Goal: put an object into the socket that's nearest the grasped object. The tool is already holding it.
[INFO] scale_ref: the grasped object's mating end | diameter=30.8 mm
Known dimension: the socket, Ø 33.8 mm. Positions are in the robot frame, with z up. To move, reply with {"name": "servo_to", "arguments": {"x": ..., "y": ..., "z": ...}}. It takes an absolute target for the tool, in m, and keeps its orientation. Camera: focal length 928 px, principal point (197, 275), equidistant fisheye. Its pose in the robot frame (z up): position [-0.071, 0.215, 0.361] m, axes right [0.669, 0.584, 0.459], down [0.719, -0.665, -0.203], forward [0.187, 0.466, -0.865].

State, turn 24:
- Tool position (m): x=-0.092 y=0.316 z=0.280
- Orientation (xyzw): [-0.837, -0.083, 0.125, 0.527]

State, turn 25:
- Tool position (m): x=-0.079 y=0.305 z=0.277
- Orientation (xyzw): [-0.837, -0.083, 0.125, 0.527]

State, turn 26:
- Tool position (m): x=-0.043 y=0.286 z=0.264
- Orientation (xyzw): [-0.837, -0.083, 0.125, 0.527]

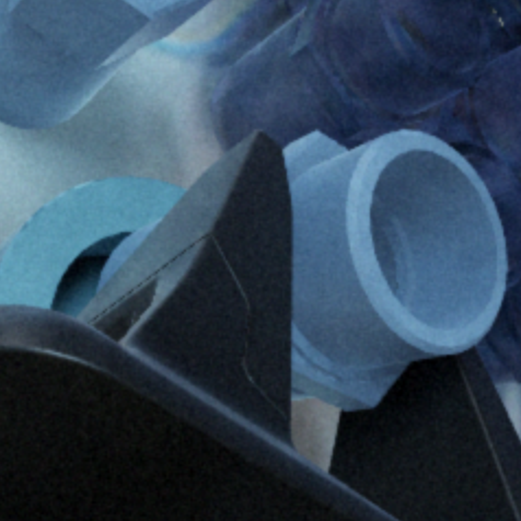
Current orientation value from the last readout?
[-0.837, -0.083, 0.125, 0.527]

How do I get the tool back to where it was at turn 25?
{"name": "servo_to", "arguments": {"x": -0.079, "y": 0.305, "z": 0.277}}

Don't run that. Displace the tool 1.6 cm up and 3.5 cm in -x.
{"name": "servo_to", "arguments": {"x": -0.078, "y": 0.286, "z": 0.280}}
